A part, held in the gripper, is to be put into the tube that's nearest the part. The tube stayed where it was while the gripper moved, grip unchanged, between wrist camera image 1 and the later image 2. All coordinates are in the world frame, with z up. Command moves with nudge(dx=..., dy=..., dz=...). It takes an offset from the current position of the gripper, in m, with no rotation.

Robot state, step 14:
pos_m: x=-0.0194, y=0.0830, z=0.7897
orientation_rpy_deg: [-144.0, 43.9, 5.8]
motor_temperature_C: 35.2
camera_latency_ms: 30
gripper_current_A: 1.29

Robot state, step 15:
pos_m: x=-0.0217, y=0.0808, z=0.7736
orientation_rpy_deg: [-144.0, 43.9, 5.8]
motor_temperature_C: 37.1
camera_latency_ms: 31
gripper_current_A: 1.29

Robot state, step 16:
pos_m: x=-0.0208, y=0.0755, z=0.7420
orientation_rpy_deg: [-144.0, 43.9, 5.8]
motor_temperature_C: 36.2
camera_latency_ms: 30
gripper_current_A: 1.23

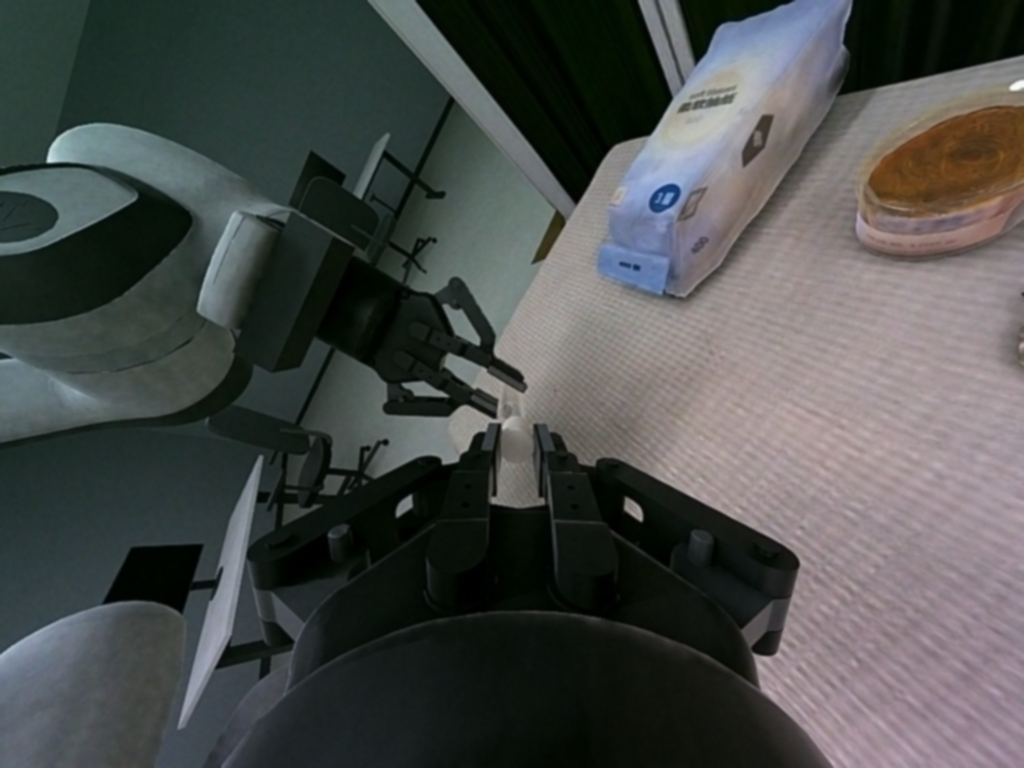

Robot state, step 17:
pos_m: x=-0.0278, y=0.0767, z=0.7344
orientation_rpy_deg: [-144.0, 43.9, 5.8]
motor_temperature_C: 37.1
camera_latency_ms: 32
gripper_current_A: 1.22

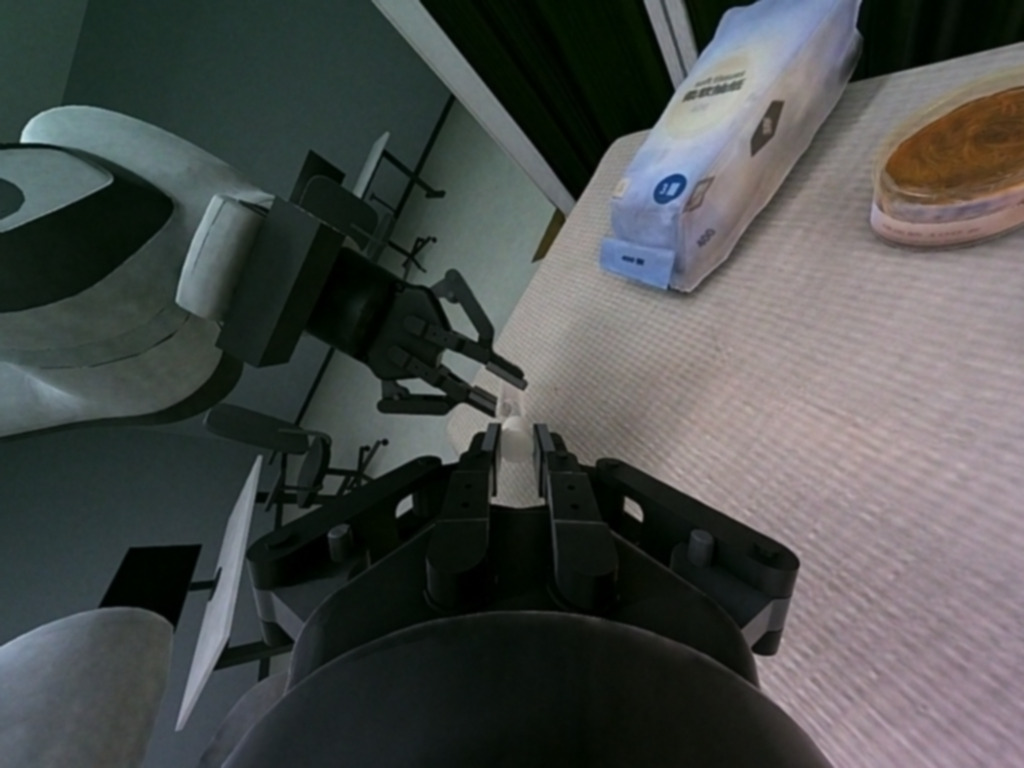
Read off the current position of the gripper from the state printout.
x=-0.0278, y=0.0767, z=0.7344
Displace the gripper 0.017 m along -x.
nudge(dx=-0.0170, dy=0.0000, dz=0.0000)
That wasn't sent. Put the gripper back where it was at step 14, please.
nudge(dx=0.0084, dy=0.0063, dz=0.0553)
